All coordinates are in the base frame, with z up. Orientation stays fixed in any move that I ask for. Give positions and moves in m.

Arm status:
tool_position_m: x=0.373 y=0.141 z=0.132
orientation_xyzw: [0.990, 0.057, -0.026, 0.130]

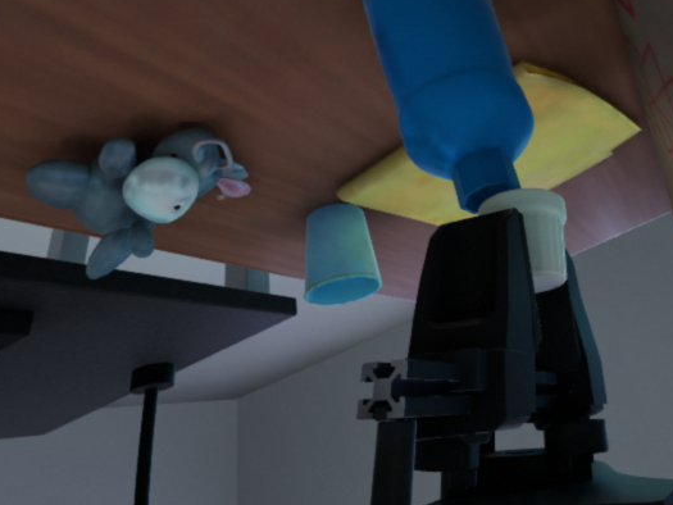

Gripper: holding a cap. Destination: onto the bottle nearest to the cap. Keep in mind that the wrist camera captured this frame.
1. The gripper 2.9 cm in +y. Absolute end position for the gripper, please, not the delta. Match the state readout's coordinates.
x=0.373 y=0.170 z=0.132

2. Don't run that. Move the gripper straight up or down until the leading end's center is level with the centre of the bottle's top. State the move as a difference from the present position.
x=0.000 y=0.000 z=-0.010
